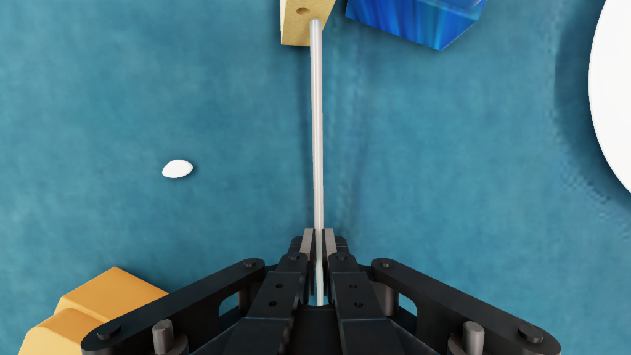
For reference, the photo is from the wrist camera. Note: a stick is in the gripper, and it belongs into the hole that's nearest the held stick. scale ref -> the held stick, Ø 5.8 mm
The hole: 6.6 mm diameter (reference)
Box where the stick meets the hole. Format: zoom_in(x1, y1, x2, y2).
zoom_in(260, 0, 370, 110)
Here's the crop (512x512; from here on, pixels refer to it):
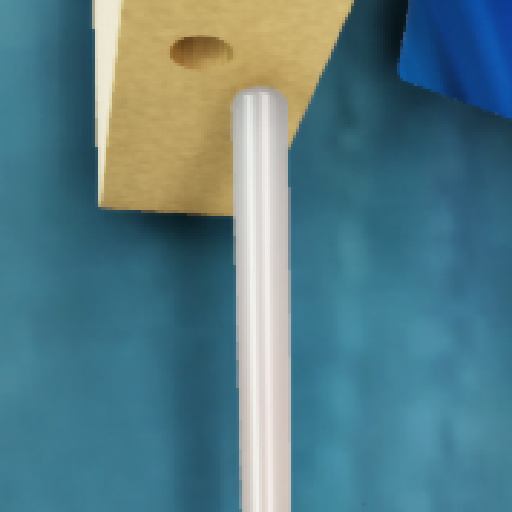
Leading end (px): [259, 94]
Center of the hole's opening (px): [201, 53]
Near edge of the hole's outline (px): [200, 35]
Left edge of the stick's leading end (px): [231, 94]
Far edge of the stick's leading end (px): [258, 103]
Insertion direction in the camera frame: [-0.01, -0.99, -0.12]
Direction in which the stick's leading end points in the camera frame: [-0.02, -0.97, -0.25]
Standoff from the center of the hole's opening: 2.0 mm
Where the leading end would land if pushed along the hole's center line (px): [259, 73]
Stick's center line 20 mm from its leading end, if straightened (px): [261, 291]
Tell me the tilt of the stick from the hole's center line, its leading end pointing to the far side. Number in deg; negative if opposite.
-8
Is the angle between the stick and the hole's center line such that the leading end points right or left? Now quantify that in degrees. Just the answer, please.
1 degree left
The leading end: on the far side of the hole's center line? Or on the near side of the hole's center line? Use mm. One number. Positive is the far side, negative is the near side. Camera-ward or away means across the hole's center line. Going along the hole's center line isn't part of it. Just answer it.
+3.9
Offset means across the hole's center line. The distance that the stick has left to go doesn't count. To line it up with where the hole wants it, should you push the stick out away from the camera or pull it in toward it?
Pull in
